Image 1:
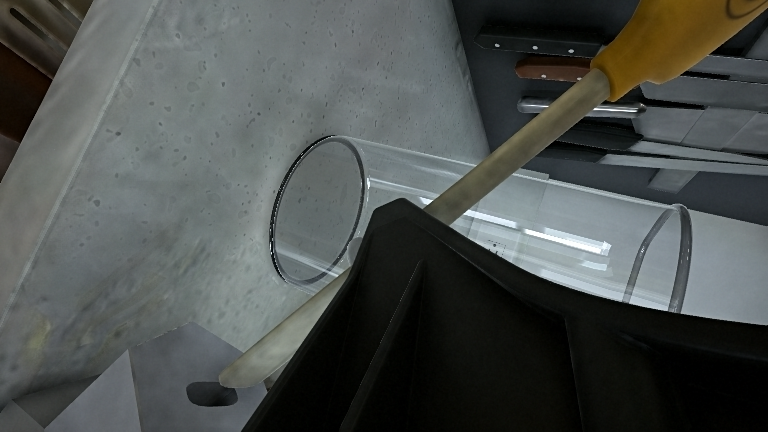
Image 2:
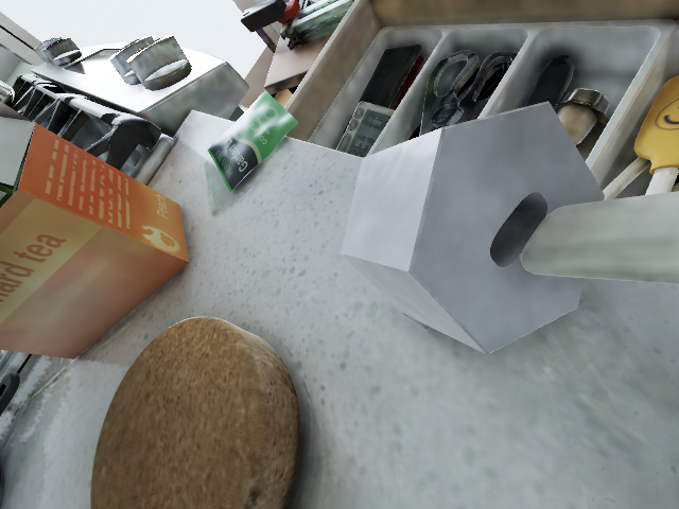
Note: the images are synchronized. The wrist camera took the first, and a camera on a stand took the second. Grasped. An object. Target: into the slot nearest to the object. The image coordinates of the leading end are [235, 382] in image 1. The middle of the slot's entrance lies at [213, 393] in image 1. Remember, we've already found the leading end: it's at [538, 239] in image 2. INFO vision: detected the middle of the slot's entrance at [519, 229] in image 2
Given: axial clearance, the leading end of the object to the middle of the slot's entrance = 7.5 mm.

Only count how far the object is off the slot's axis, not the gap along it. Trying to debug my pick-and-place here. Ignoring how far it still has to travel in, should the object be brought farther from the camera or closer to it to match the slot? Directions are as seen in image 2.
Farther
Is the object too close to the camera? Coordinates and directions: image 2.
Yes.
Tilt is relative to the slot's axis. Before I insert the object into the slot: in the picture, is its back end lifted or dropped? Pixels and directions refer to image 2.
Lifted
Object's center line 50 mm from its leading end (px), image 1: [339, 297]
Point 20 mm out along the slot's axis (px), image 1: [253, 357]
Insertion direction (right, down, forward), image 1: [-0.73, 0.67, 0.13]
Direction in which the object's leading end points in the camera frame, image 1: [-0.74, 0.63, 0.22]
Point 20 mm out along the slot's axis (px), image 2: [607, 232]
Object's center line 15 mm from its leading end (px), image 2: [610, 237]
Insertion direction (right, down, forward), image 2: [-0.35, -0.10, 0.93]
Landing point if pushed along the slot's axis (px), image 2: [510, 237]
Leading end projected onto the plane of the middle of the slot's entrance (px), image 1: [221, 395]
